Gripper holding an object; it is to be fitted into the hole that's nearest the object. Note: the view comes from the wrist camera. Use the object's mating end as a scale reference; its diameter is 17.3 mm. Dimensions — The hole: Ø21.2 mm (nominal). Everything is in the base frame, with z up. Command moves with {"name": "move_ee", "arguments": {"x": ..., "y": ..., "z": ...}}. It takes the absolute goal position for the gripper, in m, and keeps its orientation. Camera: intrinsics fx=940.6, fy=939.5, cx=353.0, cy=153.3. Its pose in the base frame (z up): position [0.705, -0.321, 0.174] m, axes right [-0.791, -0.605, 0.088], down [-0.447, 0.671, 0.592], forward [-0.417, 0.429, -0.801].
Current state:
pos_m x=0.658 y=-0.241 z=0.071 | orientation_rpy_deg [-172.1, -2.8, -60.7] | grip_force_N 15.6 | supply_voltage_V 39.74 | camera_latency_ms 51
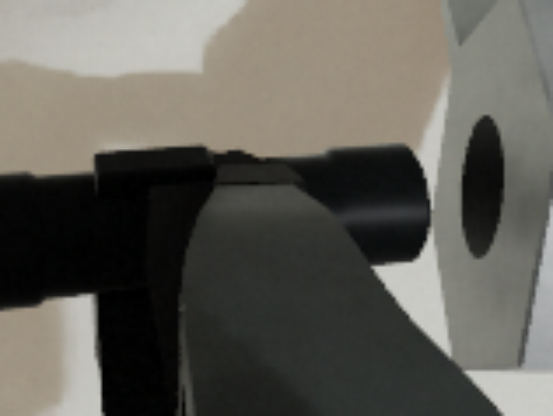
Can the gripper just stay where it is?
{"name": "move_ee", "arguments": {"x": 0.658, "y": -0.241, "z": 0.071}}
